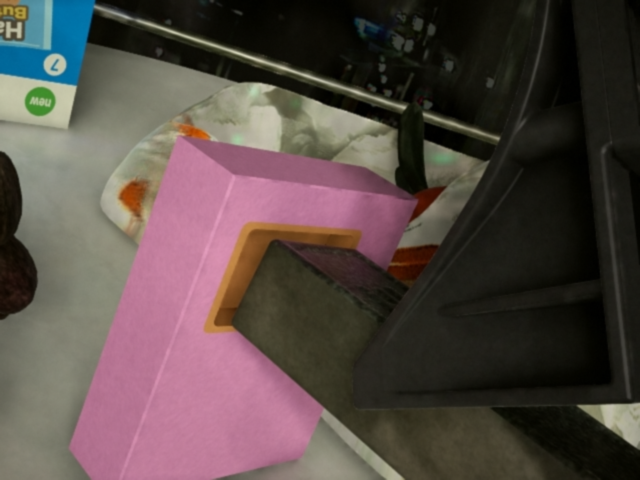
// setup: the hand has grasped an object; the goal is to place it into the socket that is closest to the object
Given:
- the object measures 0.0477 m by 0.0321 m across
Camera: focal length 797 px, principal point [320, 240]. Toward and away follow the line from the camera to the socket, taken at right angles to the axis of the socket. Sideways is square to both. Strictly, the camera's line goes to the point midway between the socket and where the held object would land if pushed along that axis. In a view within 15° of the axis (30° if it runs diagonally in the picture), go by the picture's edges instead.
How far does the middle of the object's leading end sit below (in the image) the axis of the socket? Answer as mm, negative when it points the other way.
0
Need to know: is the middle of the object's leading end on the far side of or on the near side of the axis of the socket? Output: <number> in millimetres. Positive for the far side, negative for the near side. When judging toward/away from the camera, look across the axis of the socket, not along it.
0
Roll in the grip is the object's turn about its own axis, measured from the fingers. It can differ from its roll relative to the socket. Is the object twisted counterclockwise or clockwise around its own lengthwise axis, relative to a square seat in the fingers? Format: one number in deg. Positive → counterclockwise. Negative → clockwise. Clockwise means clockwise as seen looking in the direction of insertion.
+4
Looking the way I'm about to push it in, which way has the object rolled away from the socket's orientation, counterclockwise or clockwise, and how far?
Clockwise, 5°.
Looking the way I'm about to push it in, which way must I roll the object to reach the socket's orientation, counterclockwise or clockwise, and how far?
Counterclockwise, 5°.
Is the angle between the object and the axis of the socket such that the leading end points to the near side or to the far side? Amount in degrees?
4 deg to the near side
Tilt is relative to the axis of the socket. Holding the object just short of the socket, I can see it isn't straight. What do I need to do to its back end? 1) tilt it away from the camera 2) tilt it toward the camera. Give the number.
2
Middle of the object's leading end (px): [294, 283]
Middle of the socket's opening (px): [287, 278]
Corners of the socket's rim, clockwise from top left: [250, 228], [355, 235], [318, 321], [211, 326]
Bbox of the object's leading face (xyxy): [226, 236, 354, 323]
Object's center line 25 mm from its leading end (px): [346, 324]
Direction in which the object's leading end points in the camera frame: [-0.68, -0.49, 0.54]
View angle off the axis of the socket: 53 deg
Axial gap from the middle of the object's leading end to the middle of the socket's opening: 3 mm
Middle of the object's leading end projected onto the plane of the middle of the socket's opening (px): [288, 278]
